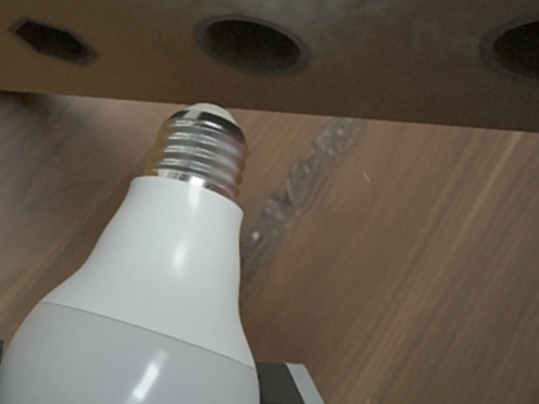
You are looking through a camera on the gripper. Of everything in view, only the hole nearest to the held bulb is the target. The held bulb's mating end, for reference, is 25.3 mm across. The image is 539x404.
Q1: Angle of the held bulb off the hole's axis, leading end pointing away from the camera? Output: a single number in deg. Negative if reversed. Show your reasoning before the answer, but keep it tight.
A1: If it were straight, the held bulb would be seen about 70° from end-on
It's seen about 65° from end-on
Its back end leans 70 - 65 = 5° nearer to the camera, so its leading end points further from the camera
So: +5
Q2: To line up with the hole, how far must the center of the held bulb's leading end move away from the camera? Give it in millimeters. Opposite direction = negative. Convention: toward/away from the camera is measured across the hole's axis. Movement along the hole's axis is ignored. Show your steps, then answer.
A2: Leading end at (213, 106), hole at (250, 46)
Gap along the axis ≈ 17.3 mm
Pushed straight in, it lands at (229, 51)
Its miss has a component of 10.6 px further from the camera
Scale that way ≈ 1.58 px/mm
Offset = 10.6 / 1.58 = 6.7 mm
So: -6.7
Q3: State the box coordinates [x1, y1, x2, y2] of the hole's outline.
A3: [202, 19, 301, 70]
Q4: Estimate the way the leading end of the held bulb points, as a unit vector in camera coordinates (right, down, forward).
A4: [0.28, -0.87, 0.39]
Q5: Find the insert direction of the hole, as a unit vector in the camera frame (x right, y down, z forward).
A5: [0.28, -0.91, 0.32]
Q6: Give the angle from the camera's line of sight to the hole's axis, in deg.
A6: 64°
